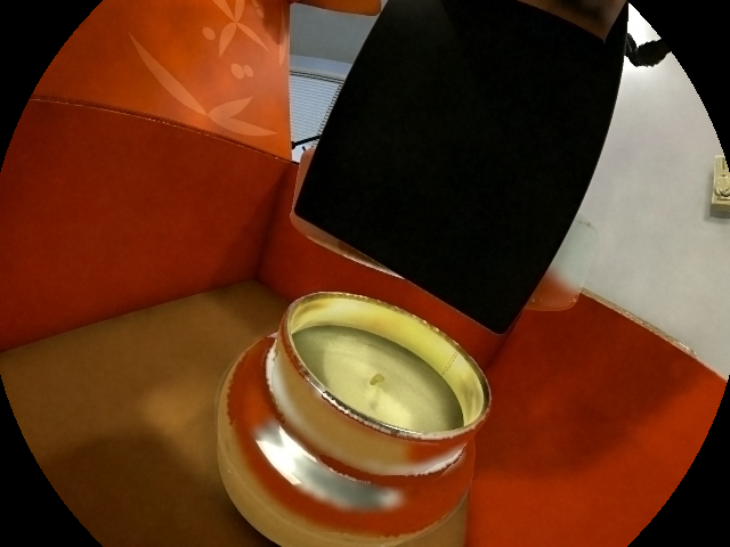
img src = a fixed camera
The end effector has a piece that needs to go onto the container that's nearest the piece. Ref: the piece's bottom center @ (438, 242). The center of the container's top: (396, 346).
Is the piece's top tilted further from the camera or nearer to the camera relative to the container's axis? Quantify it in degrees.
nearer, 7°

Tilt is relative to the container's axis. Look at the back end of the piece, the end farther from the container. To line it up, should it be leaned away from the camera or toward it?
Away

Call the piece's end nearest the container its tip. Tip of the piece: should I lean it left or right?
Left.

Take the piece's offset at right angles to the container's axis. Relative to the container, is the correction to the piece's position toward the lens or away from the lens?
Away from the lens

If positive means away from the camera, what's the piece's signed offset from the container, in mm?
-2.0 mm

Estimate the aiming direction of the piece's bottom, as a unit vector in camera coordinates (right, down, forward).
[-0.20, 0.92, 0.34]

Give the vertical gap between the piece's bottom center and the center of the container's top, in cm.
2.81 cm

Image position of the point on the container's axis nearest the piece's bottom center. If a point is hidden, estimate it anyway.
(446, 245)
